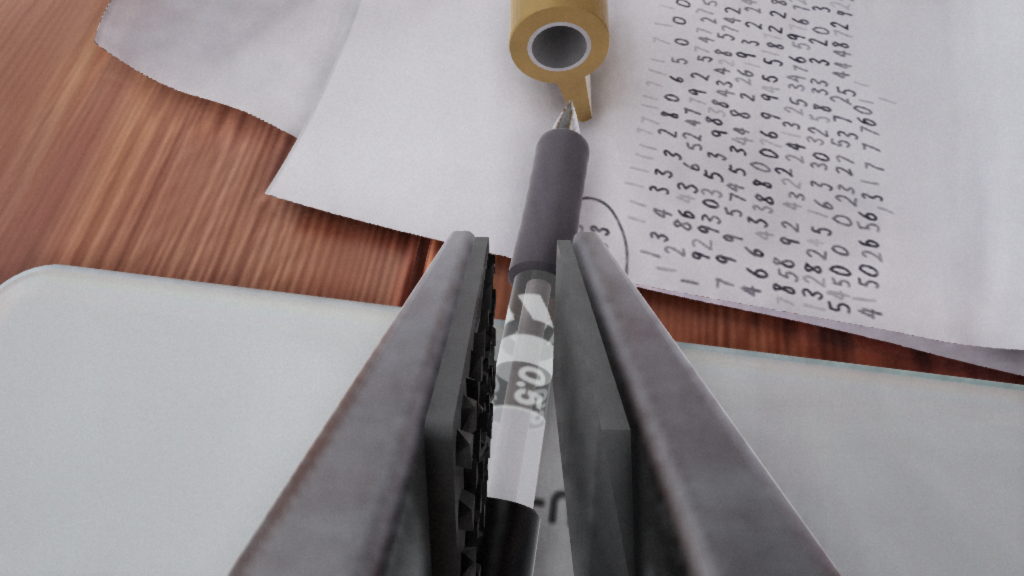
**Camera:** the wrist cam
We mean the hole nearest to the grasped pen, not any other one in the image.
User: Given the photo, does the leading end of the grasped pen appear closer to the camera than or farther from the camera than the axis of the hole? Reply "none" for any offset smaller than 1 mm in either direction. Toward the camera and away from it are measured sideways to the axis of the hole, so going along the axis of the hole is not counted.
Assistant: Farther
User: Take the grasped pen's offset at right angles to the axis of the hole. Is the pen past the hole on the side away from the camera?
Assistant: Yes
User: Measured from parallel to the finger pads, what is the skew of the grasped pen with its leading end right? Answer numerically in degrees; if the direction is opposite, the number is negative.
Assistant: 9
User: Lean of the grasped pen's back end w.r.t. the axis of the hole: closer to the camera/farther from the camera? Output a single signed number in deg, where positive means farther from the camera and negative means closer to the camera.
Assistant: -12
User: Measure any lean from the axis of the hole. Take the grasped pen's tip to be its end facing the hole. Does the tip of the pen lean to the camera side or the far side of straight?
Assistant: It leans to the far side, by 12°.
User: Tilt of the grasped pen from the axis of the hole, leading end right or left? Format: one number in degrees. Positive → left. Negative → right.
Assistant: -7
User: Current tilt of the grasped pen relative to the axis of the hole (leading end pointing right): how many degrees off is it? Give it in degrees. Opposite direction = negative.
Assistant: 7
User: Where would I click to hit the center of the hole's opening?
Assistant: (559, 48)
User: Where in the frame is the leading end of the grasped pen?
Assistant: (571, 100)
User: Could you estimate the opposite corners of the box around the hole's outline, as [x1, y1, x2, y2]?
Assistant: [531, 25, 586, 68]
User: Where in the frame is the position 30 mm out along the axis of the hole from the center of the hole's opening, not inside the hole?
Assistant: (560, 156)
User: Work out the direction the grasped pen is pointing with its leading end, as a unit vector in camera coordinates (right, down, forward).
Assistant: [0.17, -0.82, 0.55]
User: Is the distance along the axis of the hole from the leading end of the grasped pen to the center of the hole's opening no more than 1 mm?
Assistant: No
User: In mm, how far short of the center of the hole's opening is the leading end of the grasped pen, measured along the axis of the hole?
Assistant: 9.6 mm
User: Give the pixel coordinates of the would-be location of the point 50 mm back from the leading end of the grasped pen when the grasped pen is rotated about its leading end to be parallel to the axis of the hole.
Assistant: (575, 298)
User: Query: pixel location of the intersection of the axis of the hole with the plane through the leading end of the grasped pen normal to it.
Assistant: (559, 80)
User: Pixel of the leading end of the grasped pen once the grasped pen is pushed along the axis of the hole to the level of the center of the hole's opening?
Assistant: (570, 69)
